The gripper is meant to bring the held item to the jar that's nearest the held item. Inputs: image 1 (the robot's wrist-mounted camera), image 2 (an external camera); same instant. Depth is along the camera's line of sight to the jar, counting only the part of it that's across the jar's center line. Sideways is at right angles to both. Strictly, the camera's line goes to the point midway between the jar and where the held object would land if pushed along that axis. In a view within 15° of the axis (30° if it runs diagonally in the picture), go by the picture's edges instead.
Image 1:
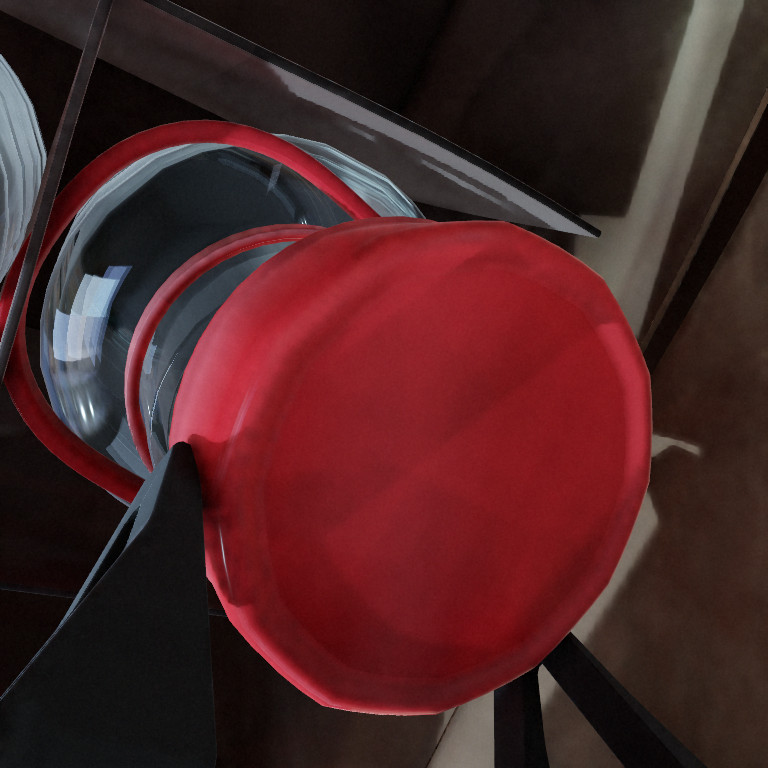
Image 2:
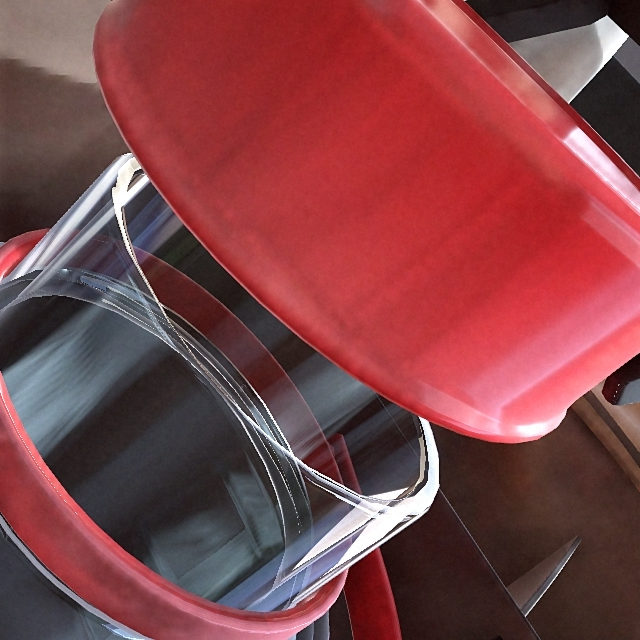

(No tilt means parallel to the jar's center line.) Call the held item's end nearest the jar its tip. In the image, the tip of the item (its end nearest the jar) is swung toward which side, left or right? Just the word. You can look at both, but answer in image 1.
left
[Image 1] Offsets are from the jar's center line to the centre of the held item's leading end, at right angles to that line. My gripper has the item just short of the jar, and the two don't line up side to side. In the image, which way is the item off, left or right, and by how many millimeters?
Right, 13 mm
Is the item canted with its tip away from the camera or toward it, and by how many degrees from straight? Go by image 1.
Tip away from the camera, 4.9°
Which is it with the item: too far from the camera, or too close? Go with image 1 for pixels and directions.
Too close to the camera, 3 mm.
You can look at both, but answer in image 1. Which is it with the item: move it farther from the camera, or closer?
Move it farther from the camera, 3 mm.
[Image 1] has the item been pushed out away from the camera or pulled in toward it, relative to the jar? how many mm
pulled in toward the camera, 3 mm
